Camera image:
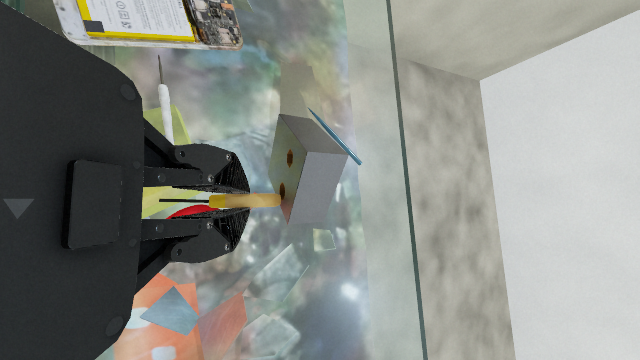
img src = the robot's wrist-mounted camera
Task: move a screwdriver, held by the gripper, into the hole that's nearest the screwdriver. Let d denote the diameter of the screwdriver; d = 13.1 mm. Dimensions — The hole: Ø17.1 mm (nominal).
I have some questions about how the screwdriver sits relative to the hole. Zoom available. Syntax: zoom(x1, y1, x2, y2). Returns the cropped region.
zoom(220, 150, 320, 250)
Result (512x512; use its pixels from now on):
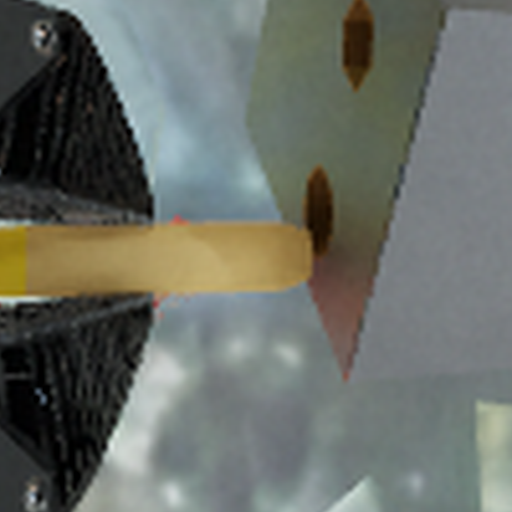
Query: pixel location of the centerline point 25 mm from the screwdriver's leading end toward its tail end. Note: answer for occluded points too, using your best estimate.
(171, 258)
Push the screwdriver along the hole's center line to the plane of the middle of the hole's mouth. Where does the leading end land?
(322, 255)
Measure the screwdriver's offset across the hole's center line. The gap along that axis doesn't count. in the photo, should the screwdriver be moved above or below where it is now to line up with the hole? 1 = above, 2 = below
1
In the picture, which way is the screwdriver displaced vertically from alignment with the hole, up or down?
Down
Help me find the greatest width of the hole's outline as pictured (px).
87
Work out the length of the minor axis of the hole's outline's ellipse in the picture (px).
27
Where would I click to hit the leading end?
(304, 255)
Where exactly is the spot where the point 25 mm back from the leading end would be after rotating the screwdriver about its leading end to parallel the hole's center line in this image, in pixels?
(171, 260)
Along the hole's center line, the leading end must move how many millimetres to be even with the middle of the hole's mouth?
3.6 mm
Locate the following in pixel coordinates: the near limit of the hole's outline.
(332, 211)
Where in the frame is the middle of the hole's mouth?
(318, 212)
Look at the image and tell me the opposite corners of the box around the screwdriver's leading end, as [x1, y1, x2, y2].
[296, 227, 313, 284]
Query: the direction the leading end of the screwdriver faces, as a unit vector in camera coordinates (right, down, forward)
[0.89, 0.02, 0.46]
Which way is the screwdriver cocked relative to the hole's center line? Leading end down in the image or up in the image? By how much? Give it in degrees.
1 degree down
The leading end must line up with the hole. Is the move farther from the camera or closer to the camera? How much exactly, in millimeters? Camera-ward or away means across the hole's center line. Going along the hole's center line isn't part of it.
Hard to tell from this view: somewhere between 4.0 mm closer and 10.0 mm farther. I'd look again from closer, or from another side.
